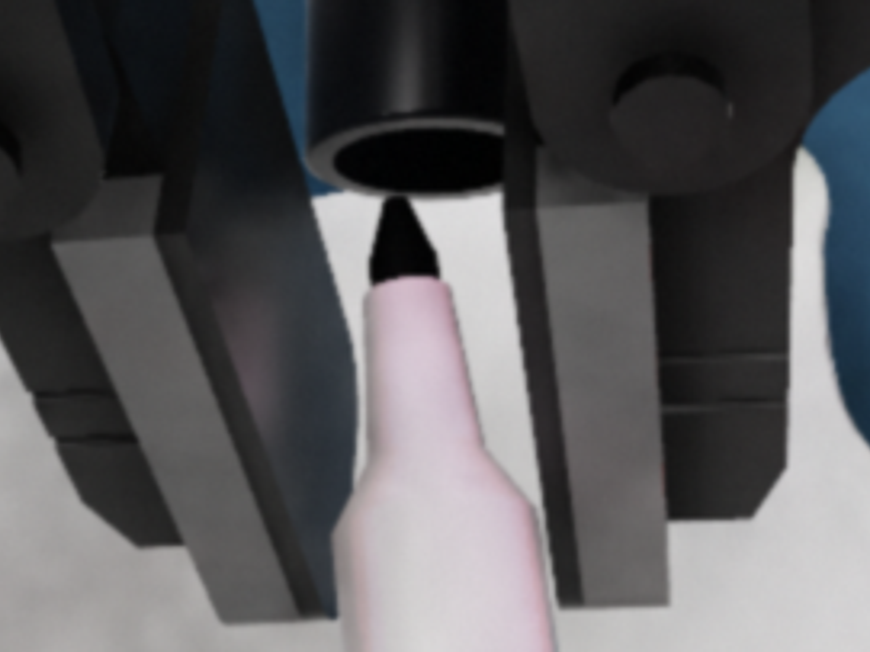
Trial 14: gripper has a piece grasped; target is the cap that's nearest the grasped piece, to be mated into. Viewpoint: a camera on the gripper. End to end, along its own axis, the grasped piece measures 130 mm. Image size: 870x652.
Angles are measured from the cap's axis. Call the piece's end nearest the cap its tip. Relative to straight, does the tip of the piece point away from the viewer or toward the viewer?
away

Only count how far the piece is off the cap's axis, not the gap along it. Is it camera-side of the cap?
Yes.

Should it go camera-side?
No.

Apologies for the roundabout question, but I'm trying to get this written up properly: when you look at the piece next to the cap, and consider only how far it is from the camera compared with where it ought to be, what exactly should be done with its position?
Move it farther from the camera

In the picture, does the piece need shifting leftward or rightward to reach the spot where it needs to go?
It needs shifting rightward.

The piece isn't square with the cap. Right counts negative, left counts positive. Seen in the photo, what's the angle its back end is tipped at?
-6°

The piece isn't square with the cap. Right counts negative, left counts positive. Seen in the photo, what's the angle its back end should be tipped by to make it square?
6°
